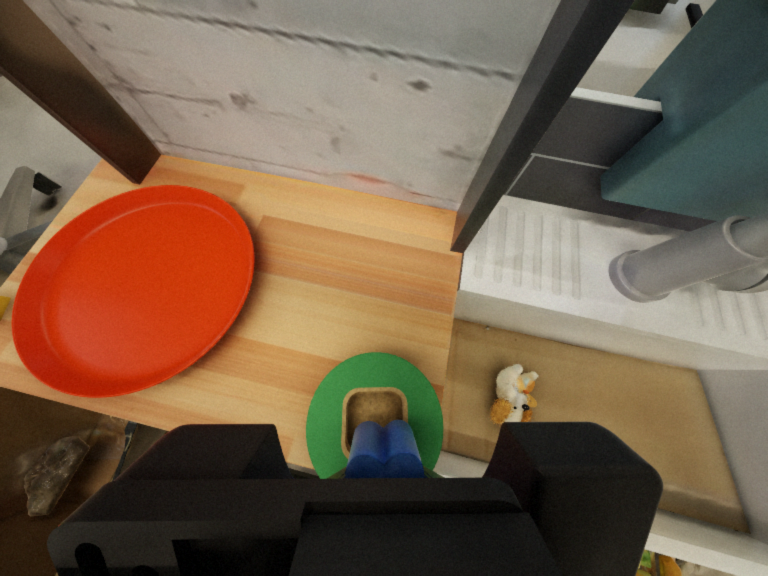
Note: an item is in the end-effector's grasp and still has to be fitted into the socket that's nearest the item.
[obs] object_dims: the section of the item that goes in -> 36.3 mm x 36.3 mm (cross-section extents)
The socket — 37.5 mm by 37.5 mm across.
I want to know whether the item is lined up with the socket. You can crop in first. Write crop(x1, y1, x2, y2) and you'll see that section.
crop(300, 360, 490, 550)
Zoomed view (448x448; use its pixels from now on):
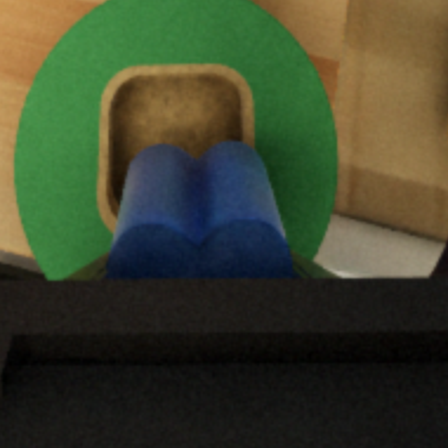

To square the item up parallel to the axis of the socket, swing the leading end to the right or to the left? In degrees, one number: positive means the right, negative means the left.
0

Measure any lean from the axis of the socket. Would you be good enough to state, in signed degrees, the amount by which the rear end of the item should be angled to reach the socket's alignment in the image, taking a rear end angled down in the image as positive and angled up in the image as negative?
-10°

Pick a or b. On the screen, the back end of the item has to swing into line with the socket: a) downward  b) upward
b

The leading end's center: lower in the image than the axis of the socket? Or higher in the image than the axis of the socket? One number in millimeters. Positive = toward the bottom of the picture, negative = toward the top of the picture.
14.9

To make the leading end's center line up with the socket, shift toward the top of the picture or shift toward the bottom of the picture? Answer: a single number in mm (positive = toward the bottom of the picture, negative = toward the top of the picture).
-14.9

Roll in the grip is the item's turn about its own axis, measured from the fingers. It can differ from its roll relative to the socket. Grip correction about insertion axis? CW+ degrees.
+2°

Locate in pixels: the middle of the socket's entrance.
[177, 148]

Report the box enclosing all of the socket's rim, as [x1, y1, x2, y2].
[105, 72, 248, 231]

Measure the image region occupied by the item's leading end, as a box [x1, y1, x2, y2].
[126, 138, 271, 298]

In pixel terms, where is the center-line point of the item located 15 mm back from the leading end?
[198, 250]

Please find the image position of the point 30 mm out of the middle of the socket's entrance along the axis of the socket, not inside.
[175, 177]

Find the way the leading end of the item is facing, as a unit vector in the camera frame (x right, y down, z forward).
[-0.01, 0.16, 0.99]

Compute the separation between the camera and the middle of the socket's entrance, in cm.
17.7 cm

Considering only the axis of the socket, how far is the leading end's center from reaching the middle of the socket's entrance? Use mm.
Can't tell exactly from nearly end-on: roughly 0 to 17 mm. A look from the side would settle it.

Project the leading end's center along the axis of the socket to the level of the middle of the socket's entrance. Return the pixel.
[197, 212]

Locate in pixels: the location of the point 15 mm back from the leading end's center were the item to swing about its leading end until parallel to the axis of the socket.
[199, 237]

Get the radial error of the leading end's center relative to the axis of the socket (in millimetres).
15.8 mm
